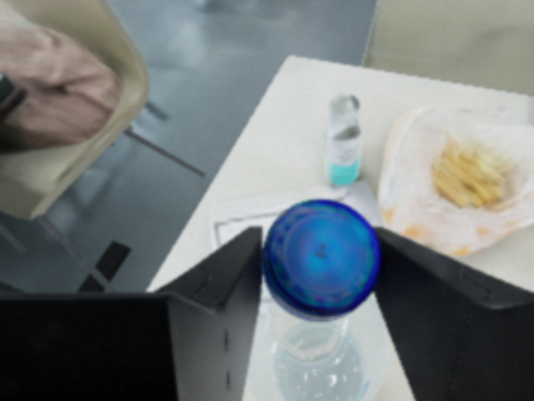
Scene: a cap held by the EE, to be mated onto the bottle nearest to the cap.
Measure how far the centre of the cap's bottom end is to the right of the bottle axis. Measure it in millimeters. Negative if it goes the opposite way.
5.8

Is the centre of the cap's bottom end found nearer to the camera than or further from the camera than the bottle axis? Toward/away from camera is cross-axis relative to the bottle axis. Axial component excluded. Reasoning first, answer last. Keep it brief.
Lower end at (316, 265), bottle at (306, 313)
Gap along the axis ≈ 25.5 mm
Pushed straight on, it lands at (319, 291)
Its miss has a component of 19.6 px further from the camera
Scale that way ≈ 2.83 px/mm
Offset = 19.6 / 2.83 = 6.9 mm
Answer: Further

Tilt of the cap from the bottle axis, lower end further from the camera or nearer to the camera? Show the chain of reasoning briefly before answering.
Lower end at (316, 265)
10 mm back along its center line: (321, 257)
If it were straight, that would be at (315, 252)
The difference has a component of 5.8 px nearer to the camera
At about 3.41 px/mm, that's 5.8 / 3.41 = 1.7 mm
Its tail end leans asin(1.7 / 10) = 10° that way, so its lower end points further from the camera
Answer: Further

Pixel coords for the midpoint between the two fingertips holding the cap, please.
(308, 242)

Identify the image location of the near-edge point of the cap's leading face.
(325, 321)

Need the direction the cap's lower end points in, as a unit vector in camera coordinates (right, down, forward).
[-0.07, 0.38, 0.92]
